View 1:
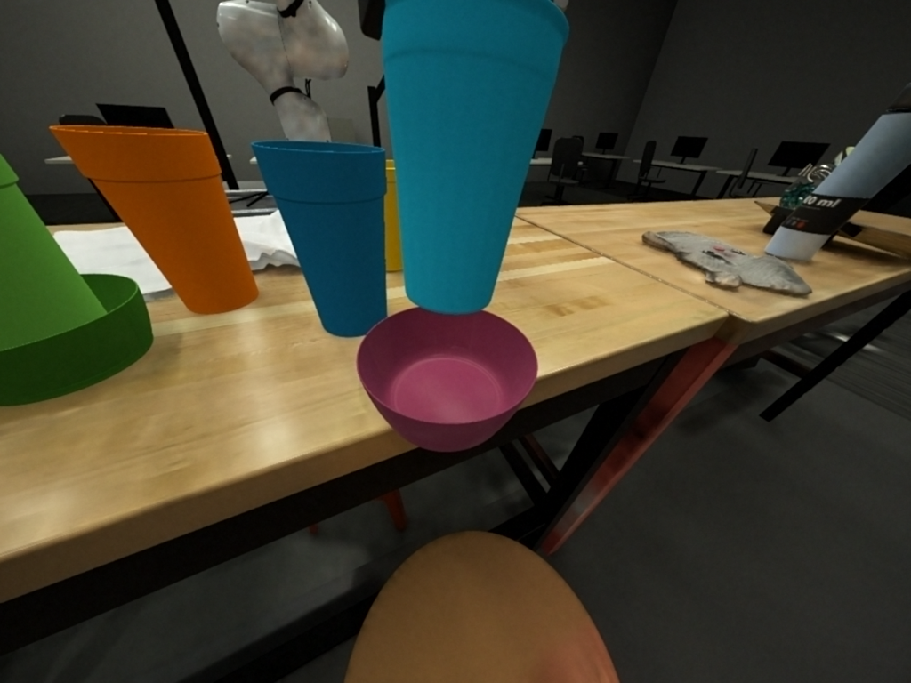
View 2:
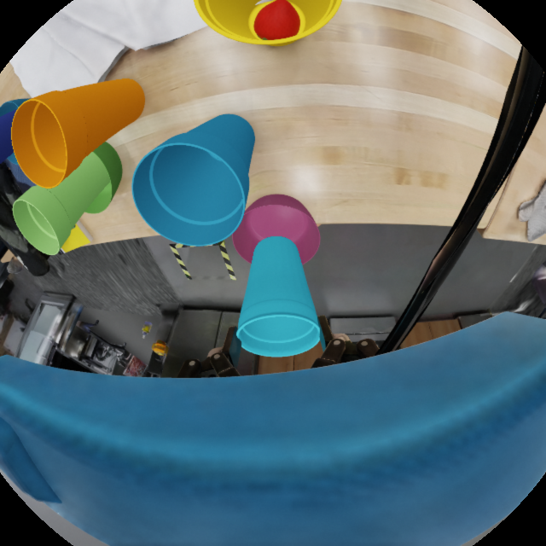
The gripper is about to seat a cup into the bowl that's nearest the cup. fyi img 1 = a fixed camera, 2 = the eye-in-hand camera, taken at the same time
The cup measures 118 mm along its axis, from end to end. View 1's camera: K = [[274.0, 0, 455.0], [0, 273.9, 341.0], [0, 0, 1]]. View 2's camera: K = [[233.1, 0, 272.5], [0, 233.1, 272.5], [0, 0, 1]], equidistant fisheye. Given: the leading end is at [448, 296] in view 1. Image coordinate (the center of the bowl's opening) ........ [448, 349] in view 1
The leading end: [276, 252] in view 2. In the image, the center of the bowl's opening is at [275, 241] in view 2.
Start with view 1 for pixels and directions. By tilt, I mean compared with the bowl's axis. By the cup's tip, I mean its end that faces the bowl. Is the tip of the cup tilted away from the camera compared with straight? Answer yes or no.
no

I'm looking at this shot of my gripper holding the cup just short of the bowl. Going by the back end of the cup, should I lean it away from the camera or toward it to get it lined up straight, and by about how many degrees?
Toward the camera, 6°

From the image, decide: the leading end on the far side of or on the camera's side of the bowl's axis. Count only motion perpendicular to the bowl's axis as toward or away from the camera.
Far side

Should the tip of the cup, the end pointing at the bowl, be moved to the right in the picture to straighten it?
Yes
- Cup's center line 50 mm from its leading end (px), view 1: [456, 210]
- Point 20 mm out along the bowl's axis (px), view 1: [450, 325]
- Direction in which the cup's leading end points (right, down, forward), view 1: [-0.10, 0.84, 0.53]
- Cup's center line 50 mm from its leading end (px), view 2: [276, 283]
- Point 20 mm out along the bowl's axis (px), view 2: [275, 251]
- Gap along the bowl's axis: 34 mm
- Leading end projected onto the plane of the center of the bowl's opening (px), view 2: [277, 235]
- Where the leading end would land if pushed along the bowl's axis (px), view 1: [446, 339]
